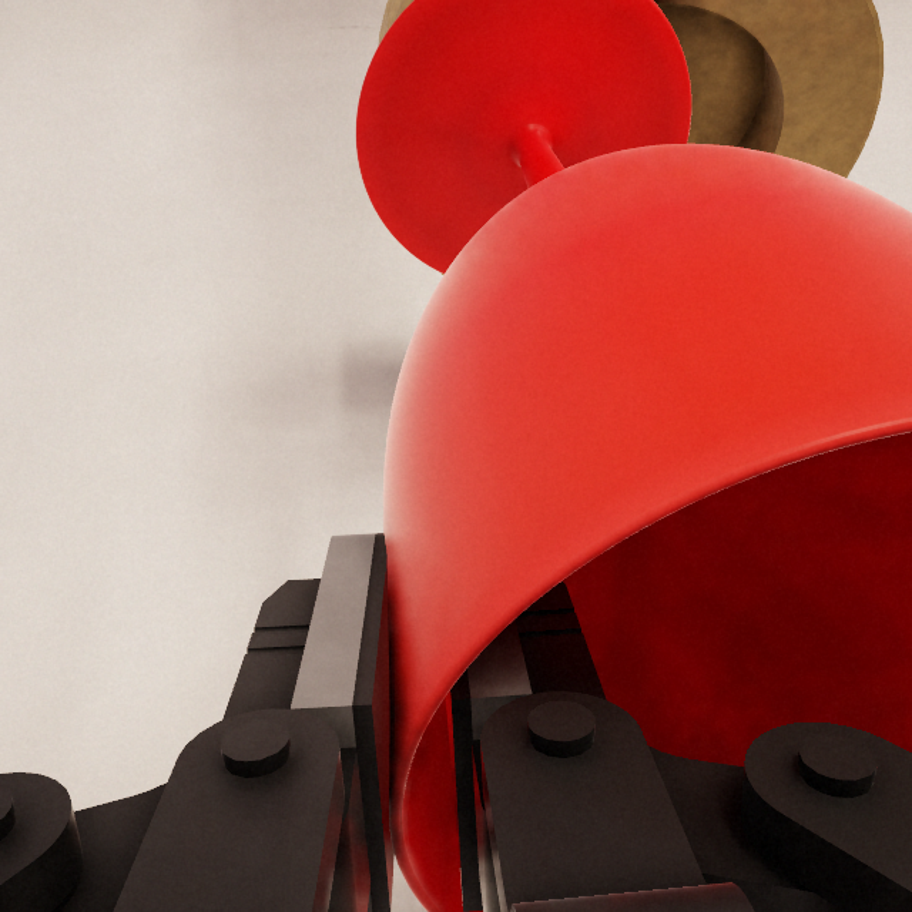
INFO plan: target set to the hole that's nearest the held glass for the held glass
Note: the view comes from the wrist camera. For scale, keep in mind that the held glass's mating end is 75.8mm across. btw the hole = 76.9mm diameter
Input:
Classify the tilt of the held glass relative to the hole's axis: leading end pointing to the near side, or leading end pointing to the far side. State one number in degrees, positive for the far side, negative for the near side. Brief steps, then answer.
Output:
If it were straight, the held glass would be seen about 37° from end-on
It's seen about 23° from end-on
Its tail end leans 37 - 23 = 14° to the near side, so its leading end points to the far side
Final answer: 14
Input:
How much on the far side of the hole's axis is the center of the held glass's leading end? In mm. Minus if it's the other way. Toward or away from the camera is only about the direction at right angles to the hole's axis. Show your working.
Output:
Leading end at [524, 134], hole at [628, 149]
Gap along the axis ≈ 16.3 mm
Pushed straight in, it lands at [516, 90]
Its miss has a component of 88.4 px to the near side
Scale that way ≈ 3.42 px/mm
Offset = 88.4 / 3.42 = 25.8 mm
Final answer: -25.8
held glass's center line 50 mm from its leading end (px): [572, 230]
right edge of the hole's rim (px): [784, 104]
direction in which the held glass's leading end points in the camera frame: [-0.12, -0.61, 0.78]
